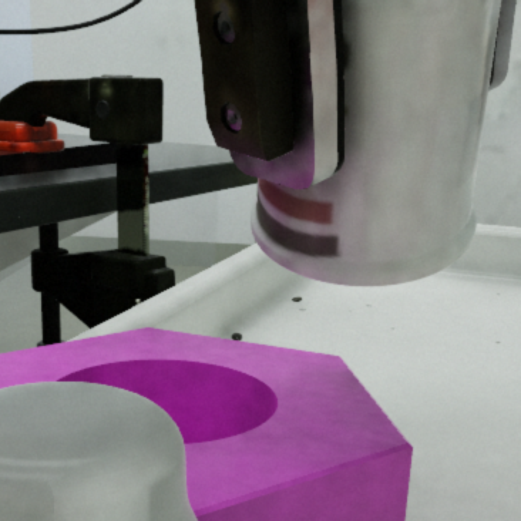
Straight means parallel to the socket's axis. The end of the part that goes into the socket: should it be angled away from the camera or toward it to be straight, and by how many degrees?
Toward the camera, 22°

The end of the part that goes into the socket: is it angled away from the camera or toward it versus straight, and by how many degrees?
Away from the camera, 22°

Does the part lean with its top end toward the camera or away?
toward

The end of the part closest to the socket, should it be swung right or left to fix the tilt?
It should be swung left.

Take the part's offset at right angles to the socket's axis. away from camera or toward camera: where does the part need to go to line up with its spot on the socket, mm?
toward camera, 11.1 mm

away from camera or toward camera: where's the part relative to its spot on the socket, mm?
away from camera, 11.1 mm

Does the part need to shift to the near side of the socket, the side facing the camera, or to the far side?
near

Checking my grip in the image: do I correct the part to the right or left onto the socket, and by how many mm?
Left, 39.2 mm
